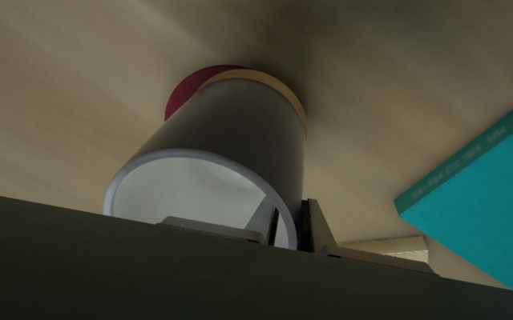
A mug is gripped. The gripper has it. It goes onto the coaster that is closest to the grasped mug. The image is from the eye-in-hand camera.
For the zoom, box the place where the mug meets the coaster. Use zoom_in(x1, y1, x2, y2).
zoom_in(130, 0, 430, 300)
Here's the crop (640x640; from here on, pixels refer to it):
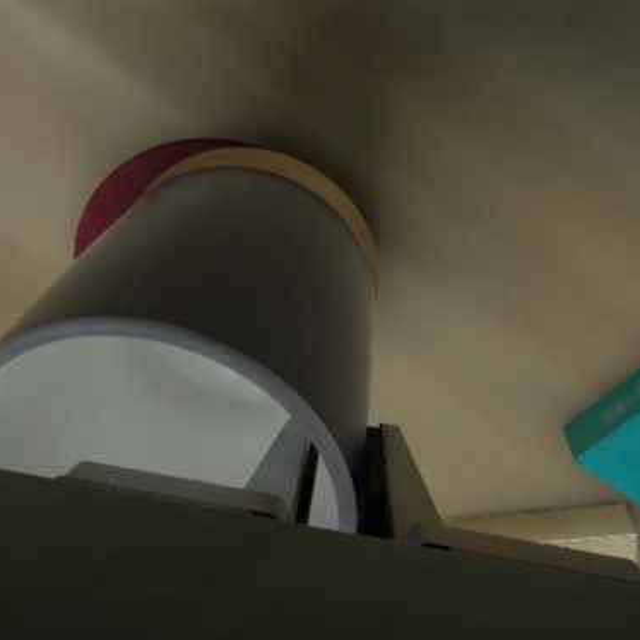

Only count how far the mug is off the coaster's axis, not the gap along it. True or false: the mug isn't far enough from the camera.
True

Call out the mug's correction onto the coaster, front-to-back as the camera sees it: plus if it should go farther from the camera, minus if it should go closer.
+9.1 mm

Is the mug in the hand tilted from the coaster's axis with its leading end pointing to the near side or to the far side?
far side

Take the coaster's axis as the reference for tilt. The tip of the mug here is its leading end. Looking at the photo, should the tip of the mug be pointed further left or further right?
It should be pointed further left.

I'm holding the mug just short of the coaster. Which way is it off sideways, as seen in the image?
Right.

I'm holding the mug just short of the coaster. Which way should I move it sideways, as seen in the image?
Left.

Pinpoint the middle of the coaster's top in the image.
(217, 282)

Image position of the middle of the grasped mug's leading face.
(248, 275)

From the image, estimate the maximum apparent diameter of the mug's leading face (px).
260

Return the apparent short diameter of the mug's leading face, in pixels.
230

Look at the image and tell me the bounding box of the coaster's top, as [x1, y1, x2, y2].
[75, 142, 364, 396]

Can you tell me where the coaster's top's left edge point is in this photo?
(73, 242)

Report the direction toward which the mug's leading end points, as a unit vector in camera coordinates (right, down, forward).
[0.17, -0.49, 0.85]

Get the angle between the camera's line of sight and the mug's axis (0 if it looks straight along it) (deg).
27

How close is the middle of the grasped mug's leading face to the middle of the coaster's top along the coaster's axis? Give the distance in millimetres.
5.8 mm

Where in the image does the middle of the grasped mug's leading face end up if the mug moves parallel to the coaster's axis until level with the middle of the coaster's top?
(250, 265)
